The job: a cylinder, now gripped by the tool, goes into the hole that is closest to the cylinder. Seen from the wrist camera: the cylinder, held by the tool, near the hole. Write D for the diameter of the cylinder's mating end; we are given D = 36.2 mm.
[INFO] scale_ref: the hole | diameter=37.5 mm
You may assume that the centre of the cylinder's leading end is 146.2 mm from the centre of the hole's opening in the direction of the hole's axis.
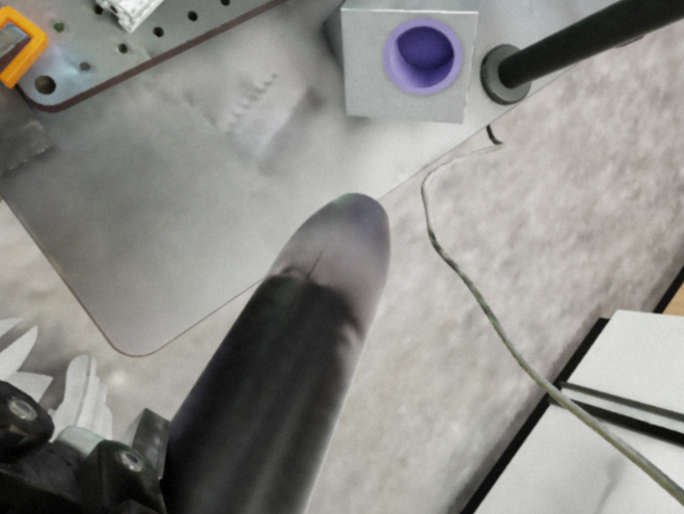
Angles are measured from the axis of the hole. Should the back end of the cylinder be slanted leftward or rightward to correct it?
It should be slanted rightward.
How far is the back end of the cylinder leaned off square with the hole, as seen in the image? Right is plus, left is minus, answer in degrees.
-4°
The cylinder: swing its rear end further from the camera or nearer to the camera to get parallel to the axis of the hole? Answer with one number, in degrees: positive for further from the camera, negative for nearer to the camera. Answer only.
6
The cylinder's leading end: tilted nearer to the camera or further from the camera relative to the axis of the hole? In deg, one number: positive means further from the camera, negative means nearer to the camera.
6
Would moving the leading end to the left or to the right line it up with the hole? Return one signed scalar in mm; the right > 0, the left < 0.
2.9
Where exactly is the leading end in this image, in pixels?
[359, 217]
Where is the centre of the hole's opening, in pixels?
[421, 58]
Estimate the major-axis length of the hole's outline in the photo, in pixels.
64 px
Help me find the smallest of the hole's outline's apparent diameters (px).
61 px
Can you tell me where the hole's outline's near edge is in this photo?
[432, 27]
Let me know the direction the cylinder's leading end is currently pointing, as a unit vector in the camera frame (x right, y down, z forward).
[0.33, -0.61, 0.72]
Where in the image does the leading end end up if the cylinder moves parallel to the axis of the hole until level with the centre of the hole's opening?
[417, 56]
